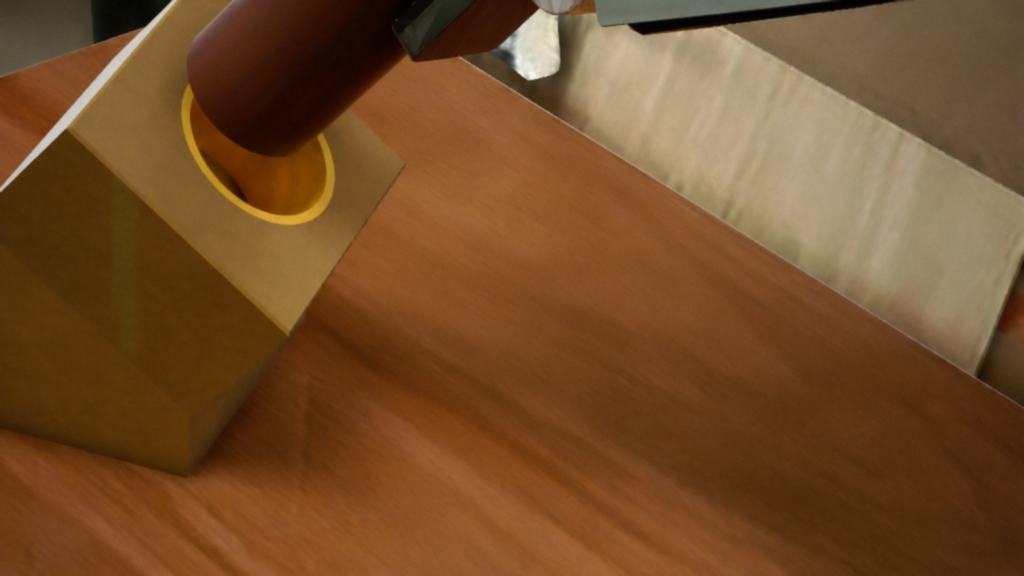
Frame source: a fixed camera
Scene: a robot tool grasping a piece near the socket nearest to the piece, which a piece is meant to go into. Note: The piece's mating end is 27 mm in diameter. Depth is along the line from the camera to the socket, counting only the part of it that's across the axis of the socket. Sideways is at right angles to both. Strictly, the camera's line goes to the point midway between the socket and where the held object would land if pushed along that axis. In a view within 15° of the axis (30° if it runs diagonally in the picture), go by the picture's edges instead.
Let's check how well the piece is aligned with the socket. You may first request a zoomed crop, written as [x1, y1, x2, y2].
[50, 0, 440, 390]
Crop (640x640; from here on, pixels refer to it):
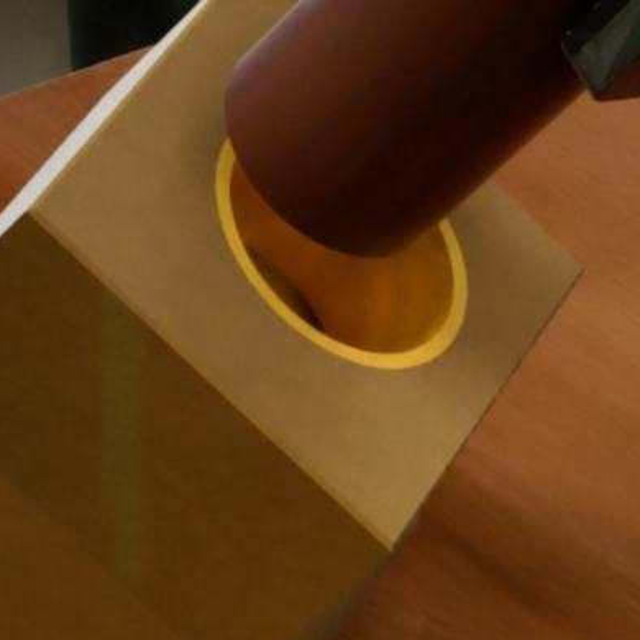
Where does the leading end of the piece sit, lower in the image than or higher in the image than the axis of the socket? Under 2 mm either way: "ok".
Higher
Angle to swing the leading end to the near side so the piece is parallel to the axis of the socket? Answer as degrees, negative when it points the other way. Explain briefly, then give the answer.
Leading end at (331,149)
20 mm back along its center line: (437,49)
If it were straight, that would be at (440,49)
The difference has a component of 2.5 px to the near side
At about 5.93 px/mm, that's 2.5 / 5.93 = 0.4 mm
Its tail end leans asin(0.4 / 20) = 1° that way, so its leading end points to the far side
Final answer: 1
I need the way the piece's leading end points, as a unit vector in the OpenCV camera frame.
[-0.61, 0.48, 0.64]
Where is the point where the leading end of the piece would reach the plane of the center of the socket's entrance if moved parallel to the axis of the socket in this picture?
(295,182)
